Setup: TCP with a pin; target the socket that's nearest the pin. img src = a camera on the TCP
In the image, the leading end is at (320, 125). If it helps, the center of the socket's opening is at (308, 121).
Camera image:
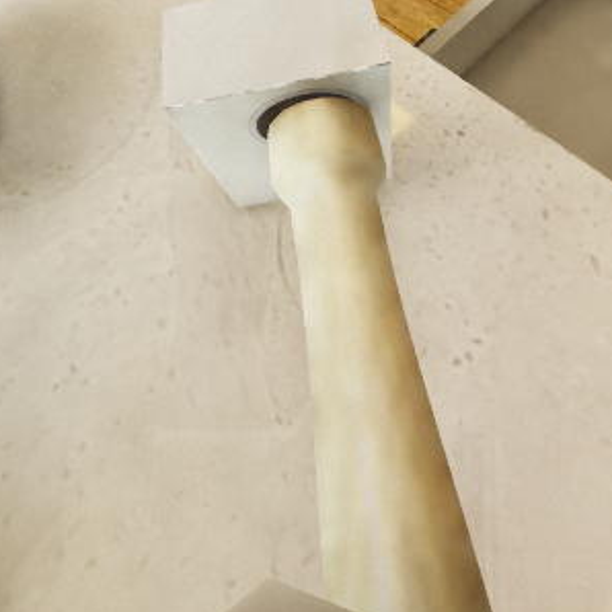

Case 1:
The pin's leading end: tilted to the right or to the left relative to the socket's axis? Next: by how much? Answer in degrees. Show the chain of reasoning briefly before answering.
Leading end at (320, 125)
50 mm back along its center line: (345, 265)
If it were straight, that would be at (348, 269)
The difference has a component of 2.2 px to the left
At about 3.31 px/mm, that's 2.2 / 3.31 = 0.7 mm
Its tail end leans asin(0.7 / 50) = 1° that way, so its leading end points to the right
Answer: right, 1°

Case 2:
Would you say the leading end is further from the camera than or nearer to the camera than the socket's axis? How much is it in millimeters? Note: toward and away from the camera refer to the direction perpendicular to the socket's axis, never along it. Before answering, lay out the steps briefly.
Leading end at (320, 125), socket at (308, 121)
Gap along the axis ≈ 3.7 mm
Pushed straight in, it lands at (318, 116)
Its miss has a component of 2.7 px nearer to the camera
Scale that way ≈ 1.28 px/mm
Offset = 2.7 / 1.28 = 2.1 mm
Answer: nearer, 2.1 mm

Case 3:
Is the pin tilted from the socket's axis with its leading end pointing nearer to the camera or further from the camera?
further
